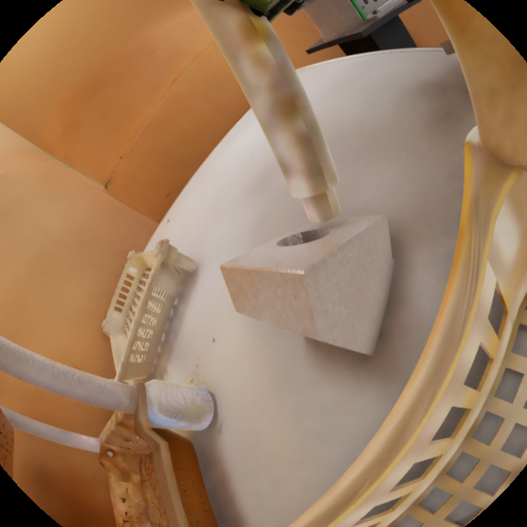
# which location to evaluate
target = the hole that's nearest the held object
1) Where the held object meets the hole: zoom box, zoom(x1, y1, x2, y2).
zoom(190, 90, 410, 310)
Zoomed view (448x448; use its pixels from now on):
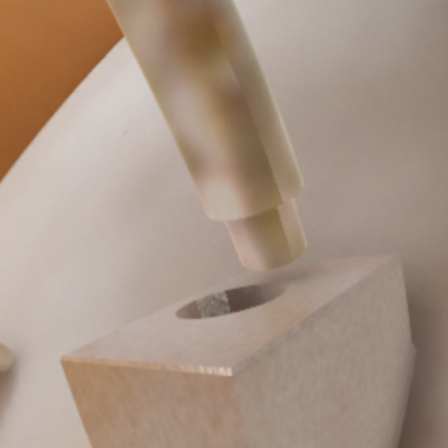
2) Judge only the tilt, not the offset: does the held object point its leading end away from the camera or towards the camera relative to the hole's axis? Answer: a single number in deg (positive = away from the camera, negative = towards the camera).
+17
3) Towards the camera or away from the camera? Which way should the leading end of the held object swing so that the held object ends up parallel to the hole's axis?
towards
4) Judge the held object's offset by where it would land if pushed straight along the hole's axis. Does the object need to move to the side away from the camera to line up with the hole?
No
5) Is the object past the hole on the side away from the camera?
Yes
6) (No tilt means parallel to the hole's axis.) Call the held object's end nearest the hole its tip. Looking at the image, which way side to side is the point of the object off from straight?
Right
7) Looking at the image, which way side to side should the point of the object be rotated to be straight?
Left
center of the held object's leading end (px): x=274, y=253
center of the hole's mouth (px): x=230, y=300
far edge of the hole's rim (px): x=231, y=289
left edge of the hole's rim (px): x=175, y=313
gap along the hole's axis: 4.6 mm
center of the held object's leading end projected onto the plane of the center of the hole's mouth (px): x=279, y=275
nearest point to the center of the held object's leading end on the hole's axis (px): x=224, y=274
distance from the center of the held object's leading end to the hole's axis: 15.7 mm
